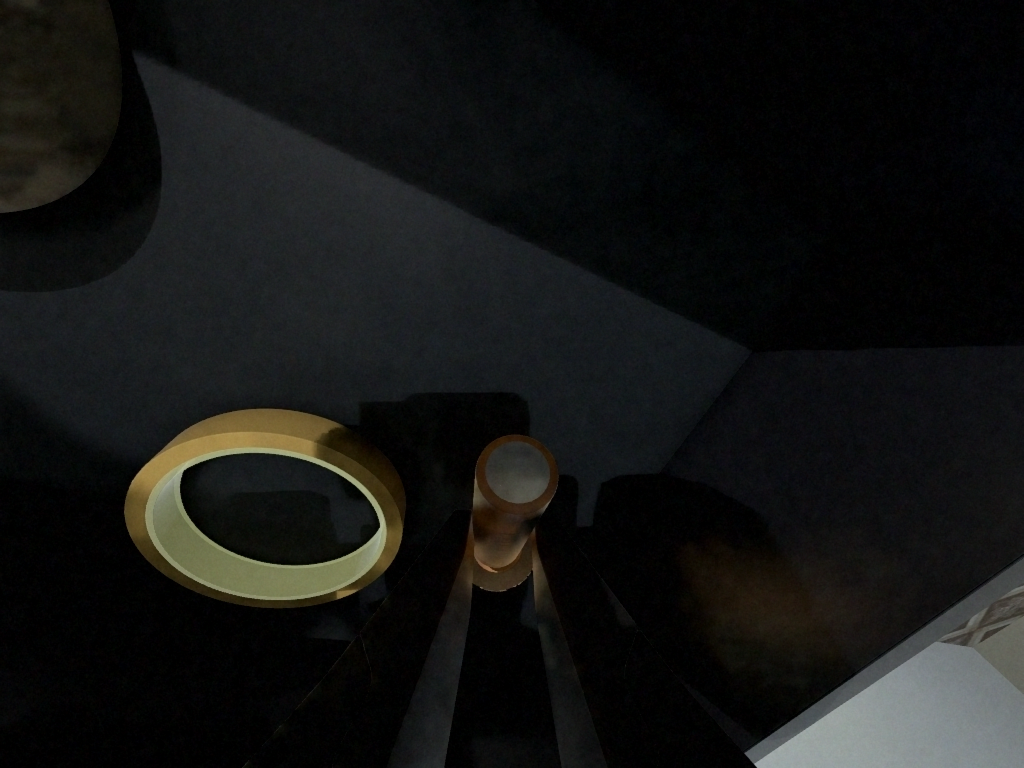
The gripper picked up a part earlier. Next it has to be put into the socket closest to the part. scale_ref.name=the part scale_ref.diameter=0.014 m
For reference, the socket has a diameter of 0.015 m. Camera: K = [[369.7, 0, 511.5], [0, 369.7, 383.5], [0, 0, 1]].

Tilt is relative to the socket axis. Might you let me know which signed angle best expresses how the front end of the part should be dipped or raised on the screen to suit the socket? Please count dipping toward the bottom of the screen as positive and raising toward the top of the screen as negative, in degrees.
-8°
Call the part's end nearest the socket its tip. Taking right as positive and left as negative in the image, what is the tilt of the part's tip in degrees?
-8°
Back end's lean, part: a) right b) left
a
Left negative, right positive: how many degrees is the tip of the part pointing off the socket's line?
-8°
